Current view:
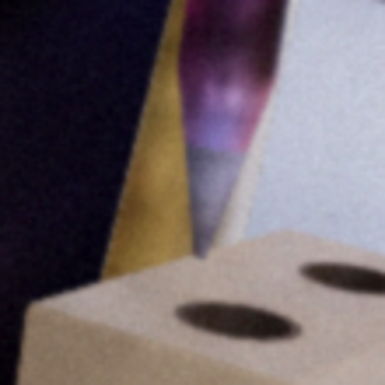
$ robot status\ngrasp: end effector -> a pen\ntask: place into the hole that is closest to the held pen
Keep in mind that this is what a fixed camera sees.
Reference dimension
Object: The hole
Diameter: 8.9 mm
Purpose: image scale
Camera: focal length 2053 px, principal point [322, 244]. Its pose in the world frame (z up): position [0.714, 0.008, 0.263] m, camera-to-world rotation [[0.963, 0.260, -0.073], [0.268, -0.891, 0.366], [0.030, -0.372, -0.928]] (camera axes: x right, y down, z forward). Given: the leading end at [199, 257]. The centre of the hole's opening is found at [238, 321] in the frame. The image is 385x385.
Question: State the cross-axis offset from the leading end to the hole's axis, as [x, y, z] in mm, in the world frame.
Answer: [3.7, 0.9, -0.8]
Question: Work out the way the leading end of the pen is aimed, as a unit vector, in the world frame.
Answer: [0.10, -0.87, -0.49]
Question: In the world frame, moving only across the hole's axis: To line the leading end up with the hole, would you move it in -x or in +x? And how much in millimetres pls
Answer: 4 mm +x
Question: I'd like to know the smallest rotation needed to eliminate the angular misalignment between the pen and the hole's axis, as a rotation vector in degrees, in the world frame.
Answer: [6, 1, -1]
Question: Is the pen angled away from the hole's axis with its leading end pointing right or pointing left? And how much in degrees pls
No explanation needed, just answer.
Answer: 0°
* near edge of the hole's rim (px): [236, 336]
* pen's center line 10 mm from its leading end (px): [218, 134]
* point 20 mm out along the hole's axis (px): [277, 79]
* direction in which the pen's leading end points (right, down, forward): [-0.15, 0.98, 0.13]
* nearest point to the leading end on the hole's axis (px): [247, 262]
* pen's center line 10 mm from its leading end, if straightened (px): [218, 135]
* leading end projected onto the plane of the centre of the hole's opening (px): [190, 316]
